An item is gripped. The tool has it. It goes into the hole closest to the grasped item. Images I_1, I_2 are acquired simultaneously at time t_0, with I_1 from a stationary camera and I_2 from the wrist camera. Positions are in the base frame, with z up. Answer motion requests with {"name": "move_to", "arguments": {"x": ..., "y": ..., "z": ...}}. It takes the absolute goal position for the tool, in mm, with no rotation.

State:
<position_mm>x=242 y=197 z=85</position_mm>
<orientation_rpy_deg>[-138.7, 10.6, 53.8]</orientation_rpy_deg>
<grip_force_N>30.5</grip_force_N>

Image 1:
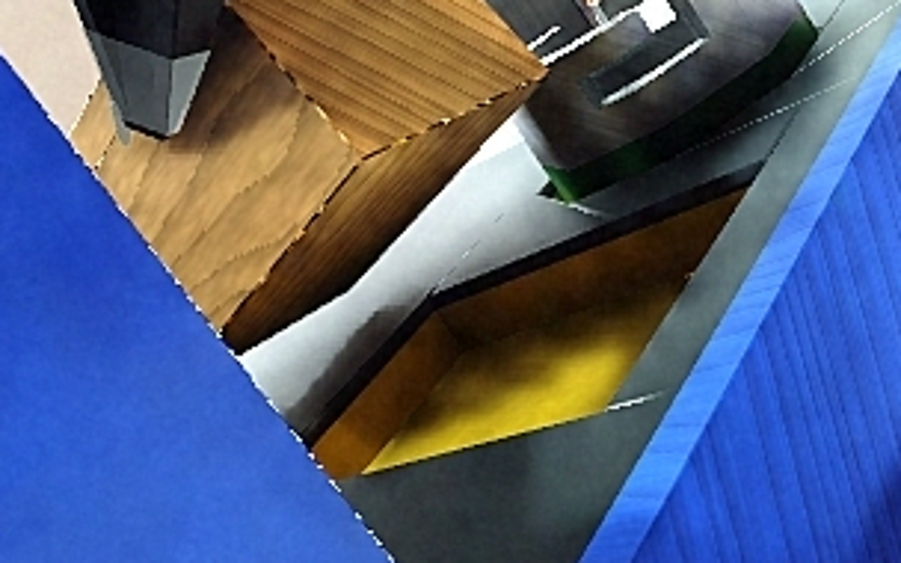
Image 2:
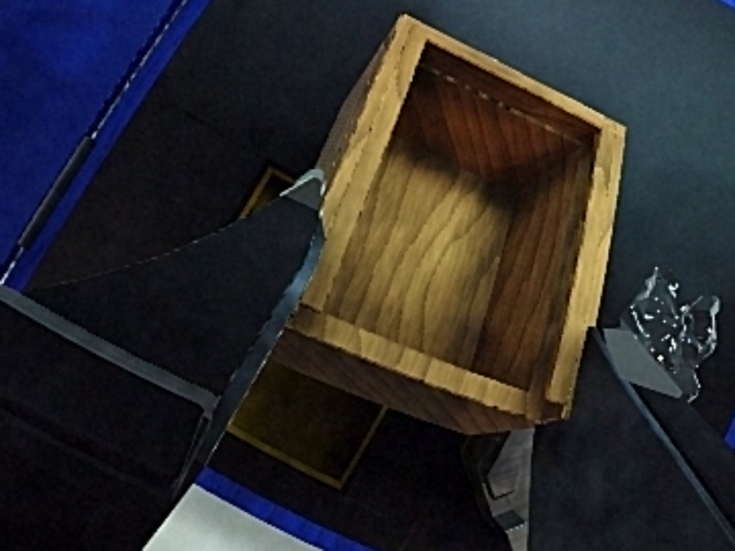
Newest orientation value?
[-138.7, 10.6, 53.8]

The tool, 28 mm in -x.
{"name": "move_to", "arguments": {"x": 214, "y": 197, "z": 85}}
